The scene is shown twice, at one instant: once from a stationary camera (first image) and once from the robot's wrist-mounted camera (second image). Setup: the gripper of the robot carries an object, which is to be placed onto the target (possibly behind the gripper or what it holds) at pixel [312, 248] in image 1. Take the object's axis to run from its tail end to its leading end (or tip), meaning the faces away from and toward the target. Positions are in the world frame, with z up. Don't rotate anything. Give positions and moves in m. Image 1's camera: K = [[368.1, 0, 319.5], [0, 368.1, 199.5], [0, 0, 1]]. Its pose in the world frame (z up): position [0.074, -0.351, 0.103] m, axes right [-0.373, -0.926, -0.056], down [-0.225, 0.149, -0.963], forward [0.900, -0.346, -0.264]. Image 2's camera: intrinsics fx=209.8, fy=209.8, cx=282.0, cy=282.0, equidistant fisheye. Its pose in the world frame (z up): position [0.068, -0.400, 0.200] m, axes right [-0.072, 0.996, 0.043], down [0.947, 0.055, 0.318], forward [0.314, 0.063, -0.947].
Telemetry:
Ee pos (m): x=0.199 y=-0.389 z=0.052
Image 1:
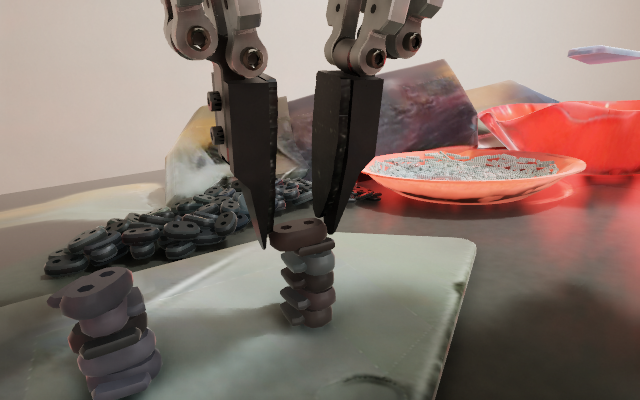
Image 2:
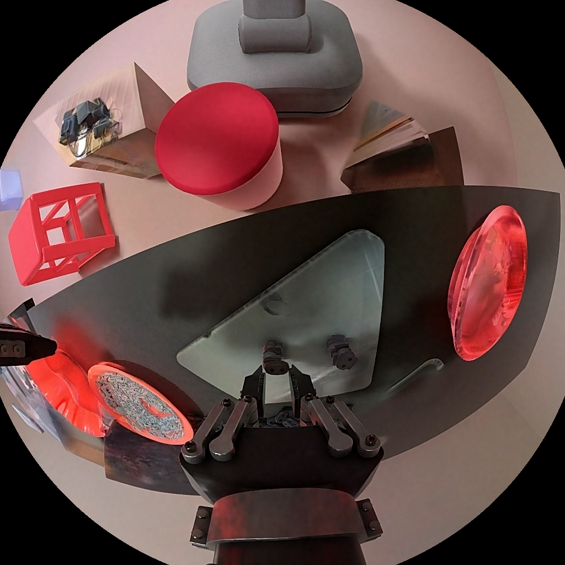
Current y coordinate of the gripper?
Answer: -0.389
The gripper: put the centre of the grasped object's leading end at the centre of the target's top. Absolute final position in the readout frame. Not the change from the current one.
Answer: x=0.202 y=-0.395 z=0.047
